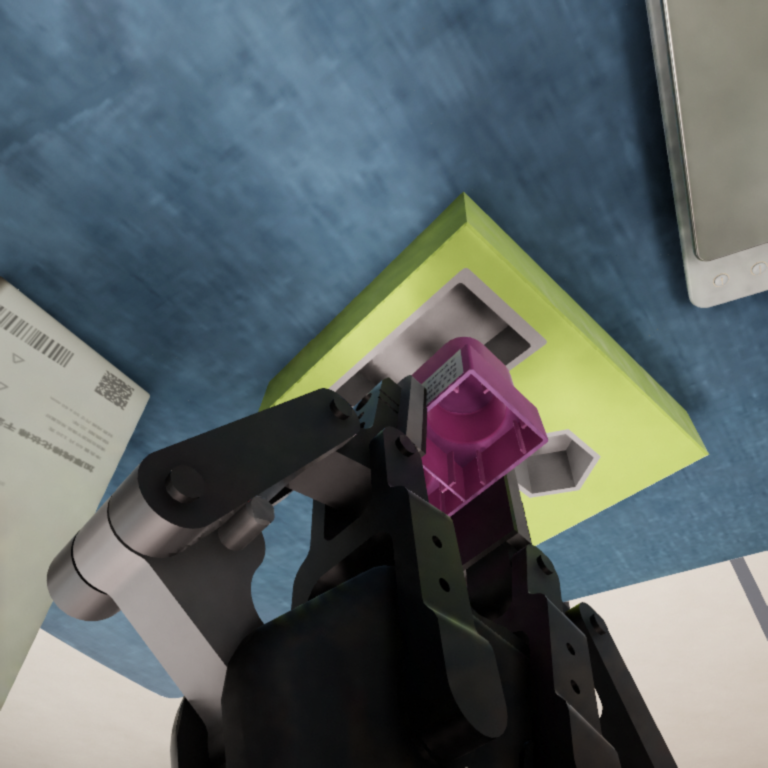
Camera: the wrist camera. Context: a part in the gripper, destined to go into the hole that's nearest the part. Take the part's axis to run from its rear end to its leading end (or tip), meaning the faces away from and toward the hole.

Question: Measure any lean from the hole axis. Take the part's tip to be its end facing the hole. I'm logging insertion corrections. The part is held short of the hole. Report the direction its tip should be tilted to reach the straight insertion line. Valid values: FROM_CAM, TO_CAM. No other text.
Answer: TO_CAM
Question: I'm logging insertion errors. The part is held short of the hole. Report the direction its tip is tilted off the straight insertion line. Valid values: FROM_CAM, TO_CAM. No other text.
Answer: FROM_CAM
